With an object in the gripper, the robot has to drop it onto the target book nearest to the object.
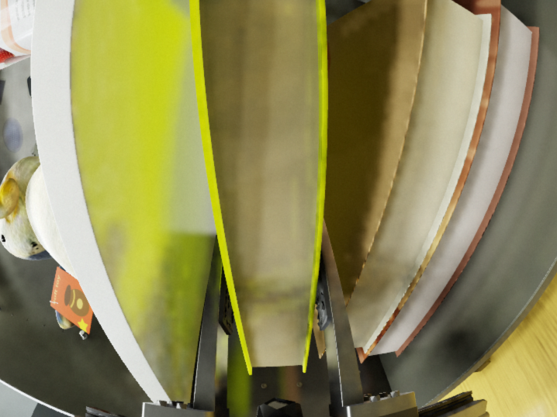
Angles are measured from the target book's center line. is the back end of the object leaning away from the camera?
yes
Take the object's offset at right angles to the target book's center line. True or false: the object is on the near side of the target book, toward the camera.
True
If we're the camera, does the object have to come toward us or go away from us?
away from us
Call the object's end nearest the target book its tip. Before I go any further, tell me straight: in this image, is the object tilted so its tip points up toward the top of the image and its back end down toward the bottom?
Yes
